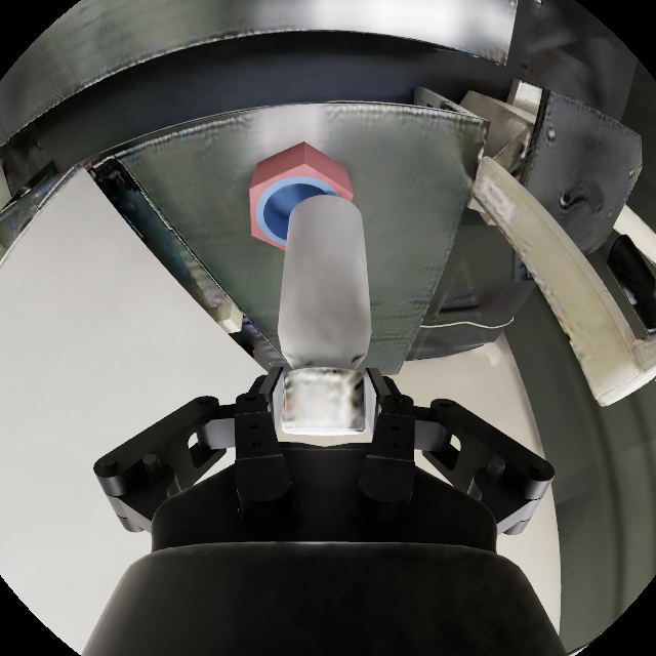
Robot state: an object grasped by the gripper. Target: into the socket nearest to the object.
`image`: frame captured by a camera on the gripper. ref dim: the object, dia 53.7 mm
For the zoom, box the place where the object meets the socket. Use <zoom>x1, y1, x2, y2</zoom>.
<zoom>110, 160, 490, 540</zoom>
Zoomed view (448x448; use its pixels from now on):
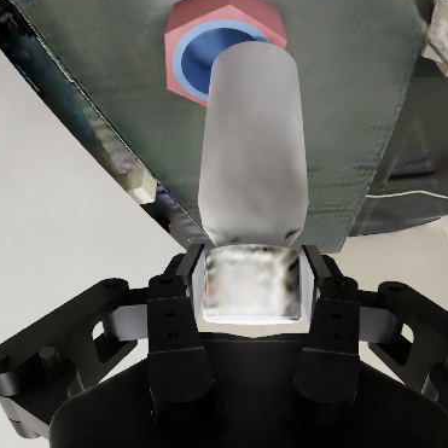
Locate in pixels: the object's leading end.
(254, 70)
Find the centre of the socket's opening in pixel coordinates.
(223, 64)
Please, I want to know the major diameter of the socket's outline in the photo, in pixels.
85 px
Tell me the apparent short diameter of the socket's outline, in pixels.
69 px
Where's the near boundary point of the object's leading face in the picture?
(253, 39)
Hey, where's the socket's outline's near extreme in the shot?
(220, 27)
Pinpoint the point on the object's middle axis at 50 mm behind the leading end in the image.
(253, 134)
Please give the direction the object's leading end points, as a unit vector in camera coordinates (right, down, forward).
[0.00, -0.91, 0.41]
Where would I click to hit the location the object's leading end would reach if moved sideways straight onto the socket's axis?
(223, 72)
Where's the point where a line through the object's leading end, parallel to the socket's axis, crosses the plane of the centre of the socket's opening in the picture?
(253, 63)
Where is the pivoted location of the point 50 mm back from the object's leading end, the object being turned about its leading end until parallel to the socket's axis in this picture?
(261, 125)
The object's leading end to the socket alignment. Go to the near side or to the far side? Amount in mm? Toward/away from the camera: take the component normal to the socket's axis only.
near side, 0.5 mm
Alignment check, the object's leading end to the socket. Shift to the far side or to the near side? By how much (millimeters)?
near side, 0.5 mm
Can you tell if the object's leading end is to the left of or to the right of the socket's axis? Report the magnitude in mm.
right, 19.4 mm
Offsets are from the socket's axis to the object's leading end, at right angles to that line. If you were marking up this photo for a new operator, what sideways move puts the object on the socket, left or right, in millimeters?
Left, 19.4 mm
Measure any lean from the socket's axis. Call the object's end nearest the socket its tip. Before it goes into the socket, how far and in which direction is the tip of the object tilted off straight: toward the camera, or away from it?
9° toward the camera
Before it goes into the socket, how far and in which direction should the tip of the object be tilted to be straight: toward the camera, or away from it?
9° away from the camera
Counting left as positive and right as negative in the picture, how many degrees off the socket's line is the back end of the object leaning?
4°
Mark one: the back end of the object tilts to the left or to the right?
left
